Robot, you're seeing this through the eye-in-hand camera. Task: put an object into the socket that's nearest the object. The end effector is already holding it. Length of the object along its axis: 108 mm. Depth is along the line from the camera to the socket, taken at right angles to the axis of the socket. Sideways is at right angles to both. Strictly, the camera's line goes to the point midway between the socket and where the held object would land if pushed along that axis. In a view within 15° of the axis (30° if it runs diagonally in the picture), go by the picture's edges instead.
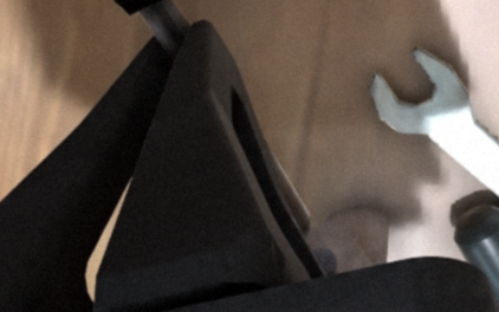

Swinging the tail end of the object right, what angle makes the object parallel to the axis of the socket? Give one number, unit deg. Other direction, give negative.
-1
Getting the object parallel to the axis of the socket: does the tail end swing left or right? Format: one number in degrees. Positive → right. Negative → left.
-1
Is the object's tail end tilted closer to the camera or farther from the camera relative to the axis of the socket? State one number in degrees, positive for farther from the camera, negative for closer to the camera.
1
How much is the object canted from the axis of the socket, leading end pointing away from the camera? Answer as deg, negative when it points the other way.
-1
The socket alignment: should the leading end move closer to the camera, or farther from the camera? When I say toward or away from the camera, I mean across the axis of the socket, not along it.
farther
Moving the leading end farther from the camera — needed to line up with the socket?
yes
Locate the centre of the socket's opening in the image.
(320, 264)
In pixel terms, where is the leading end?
(304, 233)
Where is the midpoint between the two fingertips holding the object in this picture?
(193, 48)
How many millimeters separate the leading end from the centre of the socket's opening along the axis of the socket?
16.8 mm
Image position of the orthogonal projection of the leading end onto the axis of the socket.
(294, 230)
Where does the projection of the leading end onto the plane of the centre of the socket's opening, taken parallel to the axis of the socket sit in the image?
(330, 267)
